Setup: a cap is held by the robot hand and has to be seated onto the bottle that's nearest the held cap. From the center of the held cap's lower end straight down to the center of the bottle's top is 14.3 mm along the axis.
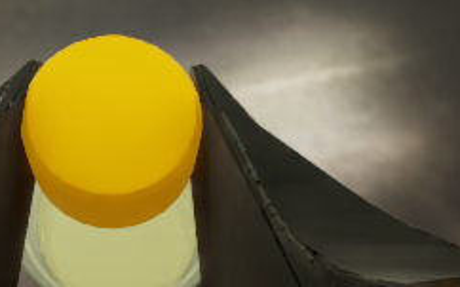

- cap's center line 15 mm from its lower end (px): [110, 112]
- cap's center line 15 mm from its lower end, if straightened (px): [111, 121]

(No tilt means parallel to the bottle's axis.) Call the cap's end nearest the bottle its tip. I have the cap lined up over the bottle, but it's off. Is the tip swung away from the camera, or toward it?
Toward the camera.
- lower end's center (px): [112, 143]

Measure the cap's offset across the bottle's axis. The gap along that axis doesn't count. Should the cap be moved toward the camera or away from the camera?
away from the camera

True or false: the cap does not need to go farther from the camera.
False
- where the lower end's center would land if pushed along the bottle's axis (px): [112, 161]

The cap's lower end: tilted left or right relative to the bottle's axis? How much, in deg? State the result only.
right, 0.5°

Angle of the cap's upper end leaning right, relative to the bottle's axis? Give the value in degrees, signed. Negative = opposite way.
-0.5
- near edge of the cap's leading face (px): [113, 229]
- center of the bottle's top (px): [113, 88]
